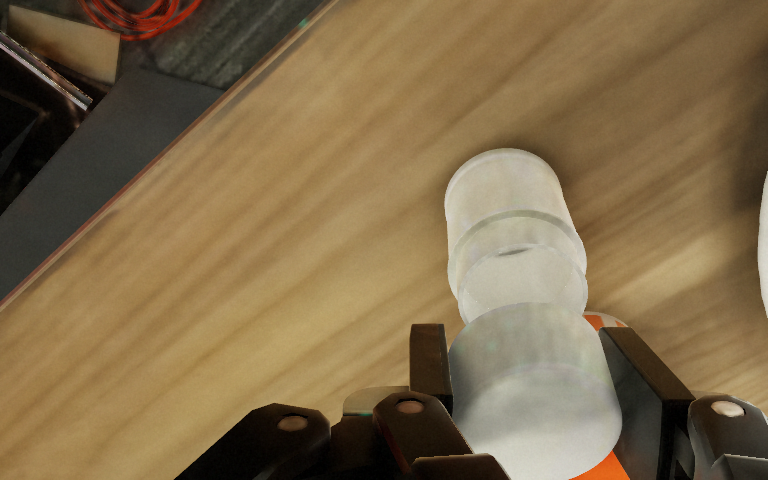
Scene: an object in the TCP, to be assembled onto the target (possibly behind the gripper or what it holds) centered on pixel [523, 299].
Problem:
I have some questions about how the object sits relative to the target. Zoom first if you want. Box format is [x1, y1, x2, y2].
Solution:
[330, 140, 670, 480]
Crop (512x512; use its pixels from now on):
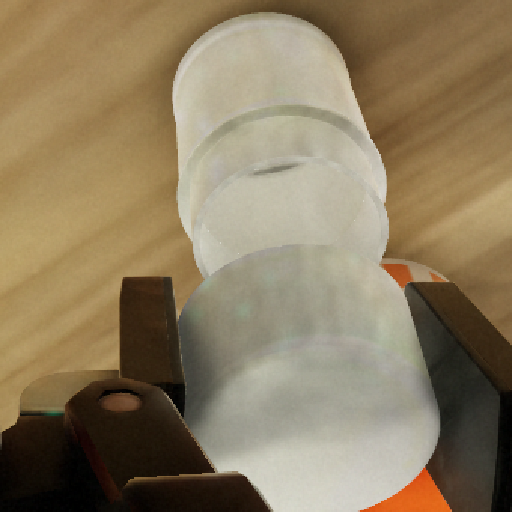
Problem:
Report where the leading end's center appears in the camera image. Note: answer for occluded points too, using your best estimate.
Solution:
(291, 333)
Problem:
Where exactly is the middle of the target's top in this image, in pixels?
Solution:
(290, 240)
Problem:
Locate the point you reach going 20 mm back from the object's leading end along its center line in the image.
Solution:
(314, 445)
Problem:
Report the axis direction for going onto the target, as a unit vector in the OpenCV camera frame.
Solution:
[0.02, -0.53, 0.85]
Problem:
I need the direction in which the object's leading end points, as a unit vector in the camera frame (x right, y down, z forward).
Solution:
[0.00, -0.58, 0.81]
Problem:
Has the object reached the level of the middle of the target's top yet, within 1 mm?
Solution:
no
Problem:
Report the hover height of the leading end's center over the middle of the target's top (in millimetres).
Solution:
18.1 mm
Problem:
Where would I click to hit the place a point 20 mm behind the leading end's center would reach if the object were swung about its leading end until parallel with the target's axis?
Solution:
(312, 438)
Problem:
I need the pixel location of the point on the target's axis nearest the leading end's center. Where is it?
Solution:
(307, 317)
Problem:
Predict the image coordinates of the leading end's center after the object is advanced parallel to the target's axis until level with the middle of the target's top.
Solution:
(276, 255)
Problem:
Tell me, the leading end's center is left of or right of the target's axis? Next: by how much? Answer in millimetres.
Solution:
left, 2.6 mm
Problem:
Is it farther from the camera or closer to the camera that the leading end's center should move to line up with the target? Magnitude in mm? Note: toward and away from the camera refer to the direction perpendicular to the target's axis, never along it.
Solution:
closer, 2.3 mm
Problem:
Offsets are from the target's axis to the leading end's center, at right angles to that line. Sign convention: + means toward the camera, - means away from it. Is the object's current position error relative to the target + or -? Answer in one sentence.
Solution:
The error is -.
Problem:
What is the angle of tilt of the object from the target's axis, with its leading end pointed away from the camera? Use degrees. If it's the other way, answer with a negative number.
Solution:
-4
